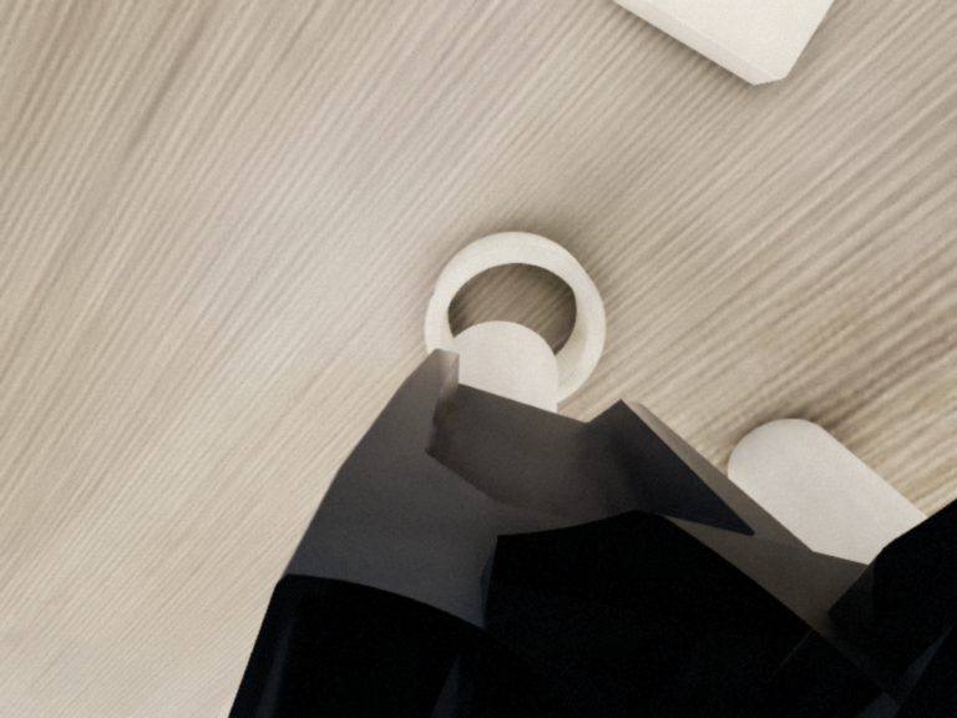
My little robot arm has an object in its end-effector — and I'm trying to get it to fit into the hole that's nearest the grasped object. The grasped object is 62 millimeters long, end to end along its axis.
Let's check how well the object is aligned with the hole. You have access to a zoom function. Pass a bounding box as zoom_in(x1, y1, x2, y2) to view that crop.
zoom_in(310, 220, 610, 520)
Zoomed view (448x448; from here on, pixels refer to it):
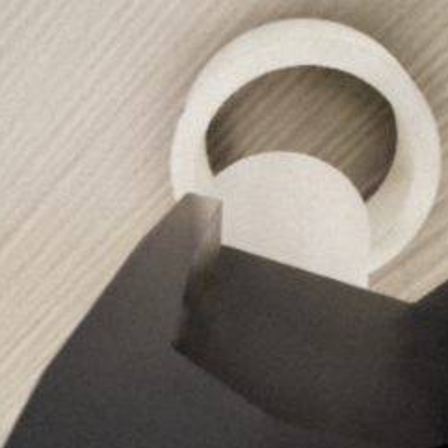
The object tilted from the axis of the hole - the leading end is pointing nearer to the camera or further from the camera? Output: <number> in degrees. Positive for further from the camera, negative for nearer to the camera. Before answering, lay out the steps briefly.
Leading end at x=279, y=235
10 mm back along its center line: x=282, y=270
If it were straight, that would be at x=280, y=271
The difference has a component of 0.3 px nearer to the camera
At about 7.2 px/mm, that's 0.3 / 7.2 = 0.0 mm
Its rear end leans asin(0.0 / 10) = 0° that way
Final answer: 0
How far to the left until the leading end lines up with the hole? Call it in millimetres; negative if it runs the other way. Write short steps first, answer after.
Leading end at x=279, y=235, hole at x=305, y=173
Gap along the axis ≈ 14.7 mm
Pushed straight in, it lands at x=277, y=194
Its miss has a component of 29.7 px to the left
Scale that way ≈ 6.56 px/mm
Offset = 29.7 / 6.56 = 4.5 mm
Final answer: -4.5
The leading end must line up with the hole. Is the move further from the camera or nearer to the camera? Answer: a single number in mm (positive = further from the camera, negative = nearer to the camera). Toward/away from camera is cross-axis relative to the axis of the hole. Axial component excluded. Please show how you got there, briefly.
Leading end at x=279, y=235, hole at x=305, y=173
Gap along the axis ≈ 14.7 mm
Pushed straight in, it lands at x=277, y=194
Its miss has a component of 18.1 px further from the camera
Scale that way ≈ 6.09 px/mm
Offset = 18.1 / 6.09 = 3.0 mm
Final answer: -3.0
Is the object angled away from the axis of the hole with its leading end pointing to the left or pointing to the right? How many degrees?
Left, 1°
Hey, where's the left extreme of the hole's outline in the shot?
x=197, y=183
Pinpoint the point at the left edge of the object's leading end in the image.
x=190, y=244
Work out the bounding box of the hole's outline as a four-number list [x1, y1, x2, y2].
[198, 65, 413, 268]
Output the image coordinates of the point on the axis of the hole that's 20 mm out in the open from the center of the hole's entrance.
x=313, y=229
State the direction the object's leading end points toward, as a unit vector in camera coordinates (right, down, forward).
[0.00, -0.39, 0.92]
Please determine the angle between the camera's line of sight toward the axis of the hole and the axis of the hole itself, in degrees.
21°
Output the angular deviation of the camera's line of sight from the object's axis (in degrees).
25°
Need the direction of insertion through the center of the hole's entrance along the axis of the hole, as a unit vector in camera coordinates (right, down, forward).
[0.02, -0.40, 0.92]
